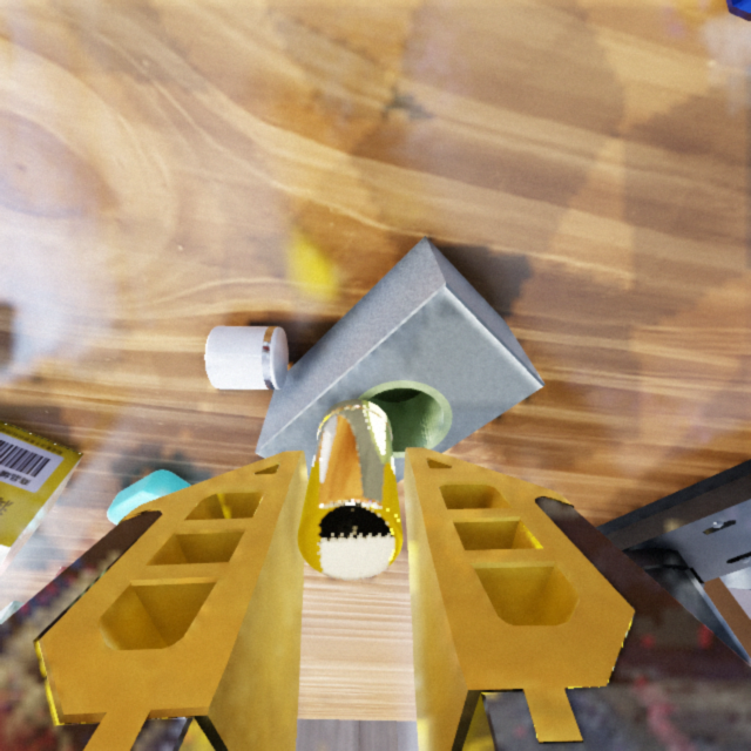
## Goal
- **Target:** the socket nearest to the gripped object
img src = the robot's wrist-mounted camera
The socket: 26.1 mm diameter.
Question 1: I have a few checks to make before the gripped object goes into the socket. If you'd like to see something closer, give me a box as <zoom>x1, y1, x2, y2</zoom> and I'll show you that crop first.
<zoom>230, 280, 590, 640</zoom>
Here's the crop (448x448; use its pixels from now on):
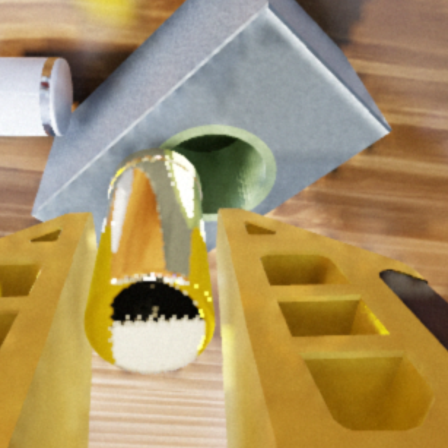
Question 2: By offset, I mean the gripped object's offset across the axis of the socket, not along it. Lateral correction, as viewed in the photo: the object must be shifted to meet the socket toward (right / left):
Right
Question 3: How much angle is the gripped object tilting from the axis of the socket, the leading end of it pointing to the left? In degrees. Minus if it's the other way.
1
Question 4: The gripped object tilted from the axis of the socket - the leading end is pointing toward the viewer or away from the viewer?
Away
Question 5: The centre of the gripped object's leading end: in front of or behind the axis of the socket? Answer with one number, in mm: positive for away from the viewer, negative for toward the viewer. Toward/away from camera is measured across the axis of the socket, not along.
-1.0
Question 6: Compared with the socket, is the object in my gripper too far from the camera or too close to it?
It's too close to the camera.
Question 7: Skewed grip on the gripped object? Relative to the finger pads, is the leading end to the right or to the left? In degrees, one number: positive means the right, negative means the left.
0
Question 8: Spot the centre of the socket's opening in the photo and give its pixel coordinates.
[211, 176]
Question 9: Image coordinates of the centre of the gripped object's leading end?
[155, 188]
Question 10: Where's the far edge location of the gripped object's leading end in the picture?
[158, 226]
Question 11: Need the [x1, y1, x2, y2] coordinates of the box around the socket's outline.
[157, 134, 265, 214]
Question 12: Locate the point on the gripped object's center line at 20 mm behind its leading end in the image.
[153, 242]
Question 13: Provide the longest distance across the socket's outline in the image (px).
108
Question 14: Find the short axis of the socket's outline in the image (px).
80
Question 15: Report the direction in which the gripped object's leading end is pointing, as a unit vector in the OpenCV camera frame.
[-0.03, -0.39, 0.92]
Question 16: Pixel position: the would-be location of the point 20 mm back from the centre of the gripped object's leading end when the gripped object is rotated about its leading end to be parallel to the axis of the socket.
[153, 259]
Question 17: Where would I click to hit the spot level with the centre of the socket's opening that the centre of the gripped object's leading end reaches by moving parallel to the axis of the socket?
[155, 176]
